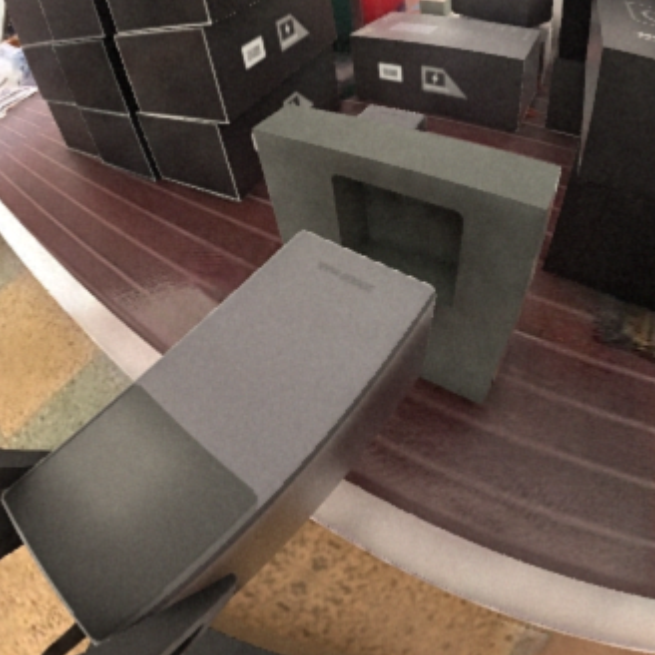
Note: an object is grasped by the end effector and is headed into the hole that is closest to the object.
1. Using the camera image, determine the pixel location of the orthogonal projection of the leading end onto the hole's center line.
[358, 290]
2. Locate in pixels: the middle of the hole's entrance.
[394, 244]
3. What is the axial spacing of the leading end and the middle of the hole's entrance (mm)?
25 mm
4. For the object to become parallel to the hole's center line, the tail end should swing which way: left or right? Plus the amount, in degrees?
Right, 1.1°
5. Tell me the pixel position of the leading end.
[367, 302]
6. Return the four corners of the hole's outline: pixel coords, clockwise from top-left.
[330, 172], [464, 213], [451, 310], [344, 265]
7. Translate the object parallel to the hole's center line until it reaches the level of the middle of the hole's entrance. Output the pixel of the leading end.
[402, 255]
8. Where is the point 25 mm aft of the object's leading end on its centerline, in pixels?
[324, 353]
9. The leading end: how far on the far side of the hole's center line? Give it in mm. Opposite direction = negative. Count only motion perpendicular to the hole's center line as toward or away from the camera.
+3
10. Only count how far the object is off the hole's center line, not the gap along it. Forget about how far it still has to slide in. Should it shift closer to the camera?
Yes
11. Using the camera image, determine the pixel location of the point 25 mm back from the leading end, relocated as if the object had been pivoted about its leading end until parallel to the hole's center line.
[325, 354]
